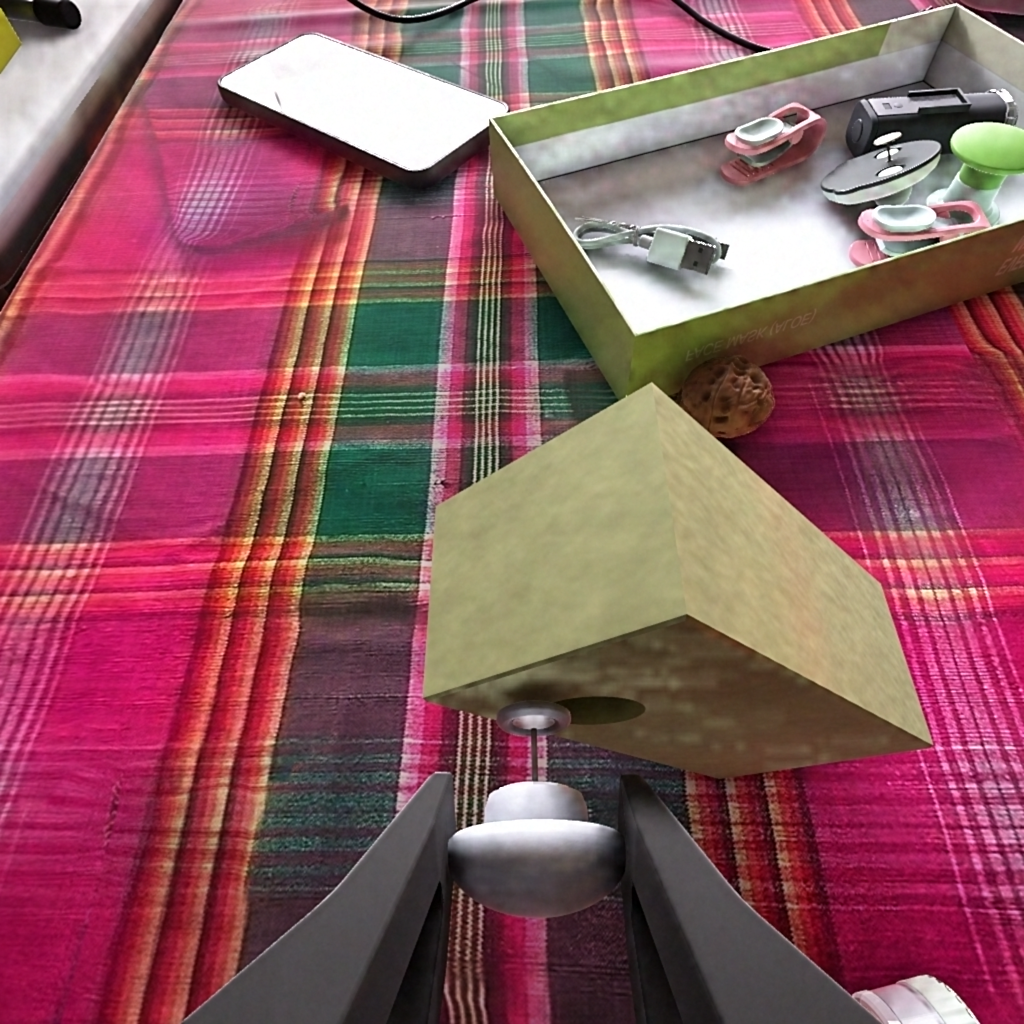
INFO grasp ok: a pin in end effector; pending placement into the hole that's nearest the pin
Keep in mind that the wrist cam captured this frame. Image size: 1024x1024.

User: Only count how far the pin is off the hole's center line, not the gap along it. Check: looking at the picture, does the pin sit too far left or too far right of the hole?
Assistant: Too far left
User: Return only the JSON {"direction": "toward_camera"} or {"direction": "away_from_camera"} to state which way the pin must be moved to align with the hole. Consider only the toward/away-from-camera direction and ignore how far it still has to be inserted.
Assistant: {"direction": "away_from_camera"}
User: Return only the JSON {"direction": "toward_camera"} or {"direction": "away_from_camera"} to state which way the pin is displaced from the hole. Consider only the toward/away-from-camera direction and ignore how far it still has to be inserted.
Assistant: {"direction": "toward_camera"}
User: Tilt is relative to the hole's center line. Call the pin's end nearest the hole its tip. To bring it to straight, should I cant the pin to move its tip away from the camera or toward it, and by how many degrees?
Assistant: Tip toward the camera, 4.6°
